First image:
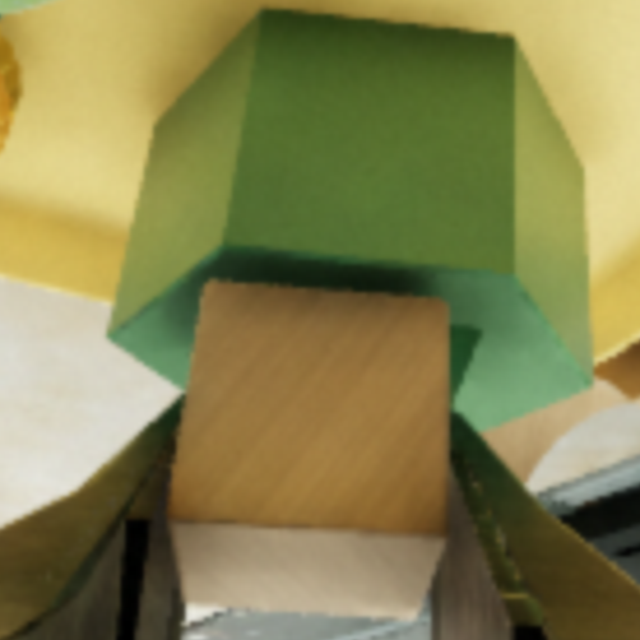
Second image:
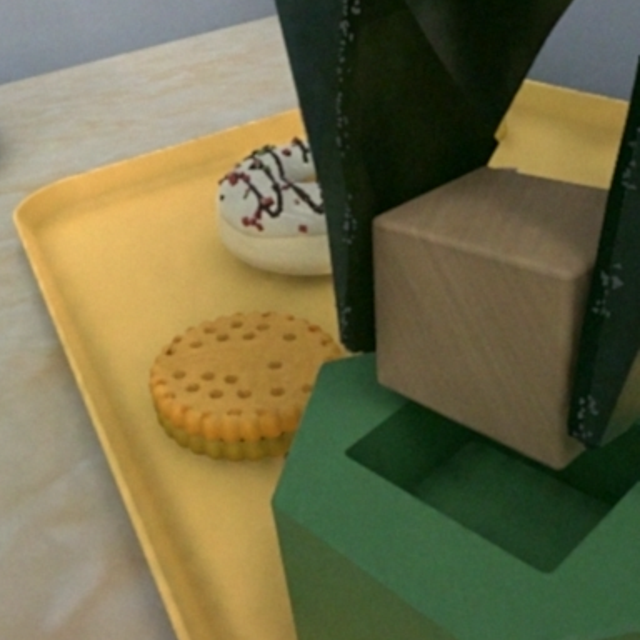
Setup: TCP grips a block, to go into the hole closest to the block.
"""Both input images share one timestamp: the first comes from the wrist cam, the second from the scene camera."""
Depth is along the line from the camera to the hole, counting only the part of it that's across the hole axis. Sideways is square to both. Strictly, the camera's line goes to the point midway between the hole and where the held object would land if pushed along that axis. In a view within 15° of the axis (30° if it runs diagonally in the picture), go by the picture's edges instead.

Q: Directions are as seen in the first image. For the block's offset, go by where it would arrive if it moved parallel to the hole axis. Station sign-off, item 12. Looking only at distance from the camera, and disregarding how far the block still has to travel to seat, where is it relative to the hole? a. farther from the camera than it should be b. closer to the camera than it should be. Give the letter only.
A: b

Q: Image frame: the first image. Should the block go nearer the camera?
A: No

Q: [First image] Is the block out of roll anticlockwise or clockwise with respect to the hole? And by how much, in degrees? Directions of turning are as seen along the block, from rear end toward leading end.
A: 1° anticlockwise

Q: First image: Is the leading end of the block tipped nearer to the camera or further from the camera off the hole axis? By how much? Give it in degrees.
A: 5° further

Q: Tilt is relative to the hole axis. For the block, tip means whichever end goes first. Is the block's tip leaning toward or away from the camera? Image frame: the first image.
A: It's leaning away from the camera.

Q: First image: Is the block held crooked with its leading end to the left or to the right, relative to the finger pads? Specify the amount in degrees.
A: 0°

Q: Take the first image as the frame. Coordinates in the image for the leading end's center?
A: (322,347)

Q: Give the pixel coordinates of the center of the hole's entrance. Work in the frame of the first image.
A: (351,365)

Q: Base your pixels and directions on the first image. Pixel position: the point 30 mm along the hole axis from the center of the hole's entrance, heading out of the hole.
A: (331,586)

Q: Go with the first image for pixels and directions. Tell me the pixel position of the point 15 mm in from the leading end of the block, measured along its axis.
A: (313,455)

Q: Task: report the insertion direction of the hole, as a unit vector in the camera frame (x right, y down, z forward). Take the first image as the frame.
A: [0.07, -0.83, 0.55]

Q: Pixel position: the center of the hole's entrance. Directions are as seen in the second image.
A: (500,447)

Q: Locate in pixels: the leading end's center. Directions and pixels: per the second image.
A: (514,383)

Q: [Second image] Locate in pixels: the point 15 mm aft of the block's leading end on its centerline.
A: (517,298)

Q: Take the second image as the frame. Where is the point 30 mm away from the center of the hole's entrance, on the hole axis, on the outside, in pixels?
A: (488,269)

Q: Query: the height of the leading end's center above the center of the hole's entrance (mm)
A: 3

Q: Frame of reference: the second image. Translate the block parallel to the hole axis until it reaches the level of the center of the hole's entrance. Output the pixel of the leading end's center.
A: (515,398)

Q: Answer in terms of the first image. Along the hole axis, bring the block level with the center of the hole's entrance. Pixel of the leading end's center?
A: (324,328)
